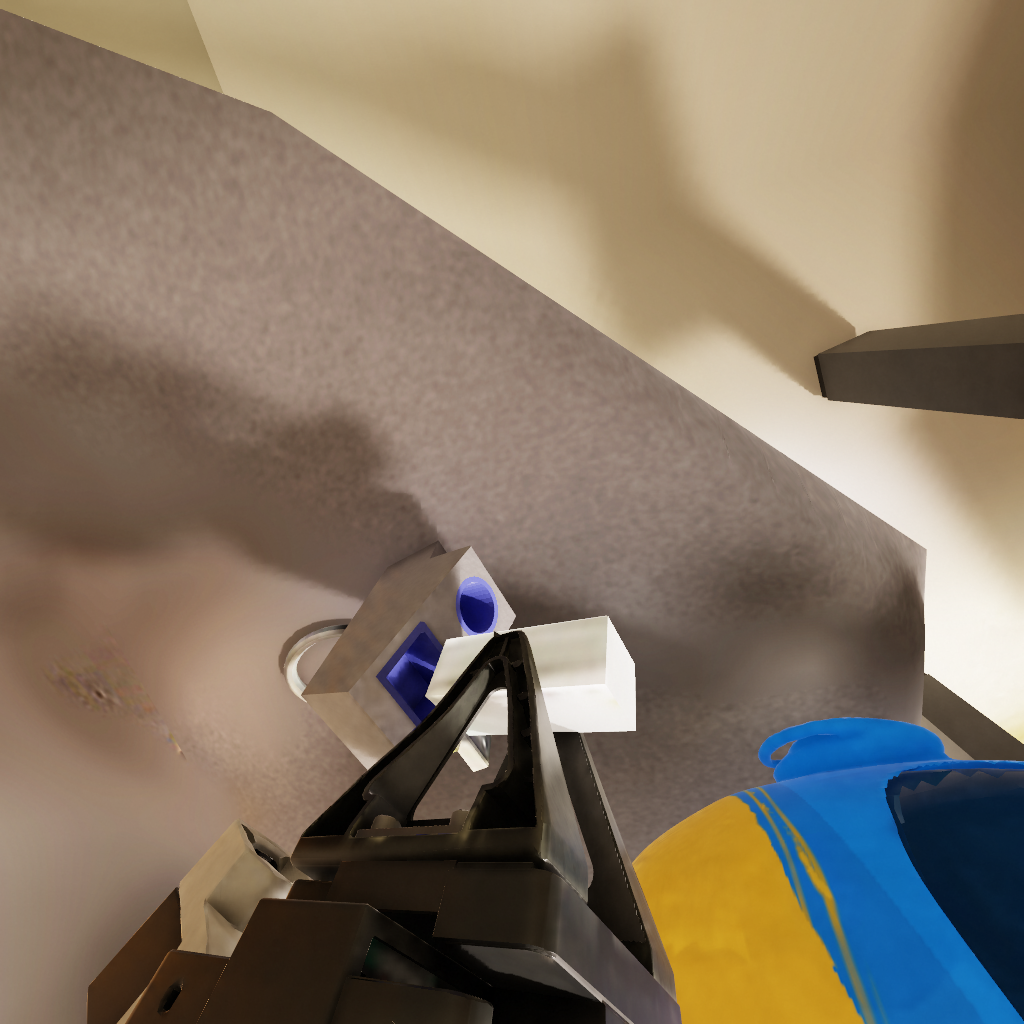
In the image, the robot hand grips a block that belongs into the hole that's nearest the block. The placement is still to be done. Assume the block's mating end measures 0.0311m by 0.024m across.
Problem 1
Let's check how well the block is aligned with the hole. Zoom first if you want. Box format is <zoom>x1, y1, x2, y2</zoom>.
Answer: <zoom>380, 520, 730, 870</zoom>
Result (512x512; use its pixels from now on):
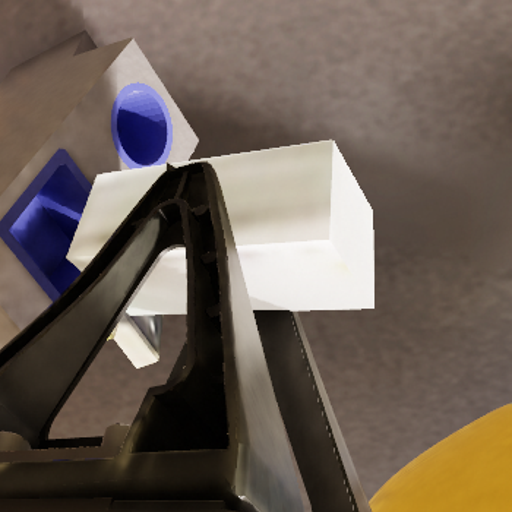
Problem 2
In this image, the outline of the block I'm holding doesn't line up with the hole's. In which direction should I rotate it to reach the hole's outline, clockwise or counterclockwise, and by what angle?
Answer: Clockwise, 13°.
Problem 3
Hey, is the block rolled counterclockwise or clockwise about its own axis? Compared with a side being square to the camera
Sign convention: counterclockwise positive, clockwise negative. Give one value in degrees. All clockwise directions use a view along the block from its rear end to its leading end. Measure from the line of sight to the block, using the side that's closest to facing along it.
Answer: -30
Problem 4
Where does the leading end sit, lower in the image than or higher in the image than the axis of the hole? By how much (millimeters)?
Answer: Lower, 2.6 mm
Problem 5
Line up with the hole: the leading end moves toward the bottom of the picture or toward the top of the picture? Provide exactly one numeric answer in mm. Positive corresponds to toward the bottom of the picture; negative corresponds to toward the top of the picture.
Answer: -2.6
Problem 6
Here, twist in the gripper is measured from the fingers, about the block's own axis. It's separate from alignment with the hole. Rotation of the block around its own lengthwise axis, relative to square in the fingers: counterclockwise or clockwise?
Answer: Counterclockwise
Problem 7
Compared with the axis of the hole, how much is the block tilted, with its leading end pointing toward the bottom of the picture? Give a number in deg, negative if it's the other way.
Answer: 0
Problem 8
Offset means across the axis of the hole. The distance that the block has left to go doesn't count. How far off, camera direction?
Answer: 4.7 mm too far from the camera.
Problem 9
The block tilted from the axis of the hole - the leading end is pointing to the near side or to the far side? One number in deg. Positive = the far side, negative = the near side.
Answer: -9
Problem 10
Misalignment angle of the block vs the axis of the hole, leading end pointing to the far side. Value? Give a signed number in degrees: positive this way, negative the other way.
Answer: -9
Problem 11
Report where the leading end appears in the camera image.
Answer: (114, 242)
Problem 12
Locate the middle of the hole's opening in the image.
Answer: (70, 235)
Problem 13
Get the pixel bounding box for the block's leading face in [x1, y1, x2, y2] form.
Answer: [66, 171, 153, 315]
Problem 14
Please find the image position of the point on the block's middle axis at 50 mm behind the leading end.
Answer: (288, 232)
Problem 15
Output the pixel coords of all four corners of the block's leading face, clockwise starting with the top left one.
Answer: (98, 171), (153, 230), (130, 315), (66, 257)
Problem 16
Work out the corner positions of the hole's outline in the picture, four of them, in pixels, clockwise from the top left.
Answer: (63, 160), (121, 240), (77, 315), (8, 230)
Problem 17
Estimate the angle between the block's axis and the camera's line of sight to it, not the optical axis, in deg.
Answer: 53 degrees
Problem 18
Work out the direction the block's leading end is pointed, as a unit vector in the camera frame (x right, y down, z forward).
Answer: [-0.87, 0.23, 0.44]
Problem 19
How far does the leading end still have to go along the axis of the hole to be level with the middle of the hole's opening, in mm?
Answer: 12.3 mm
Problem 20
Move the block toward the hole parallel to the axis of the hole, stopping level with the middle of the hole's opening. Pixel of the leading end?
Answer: (82, 244)
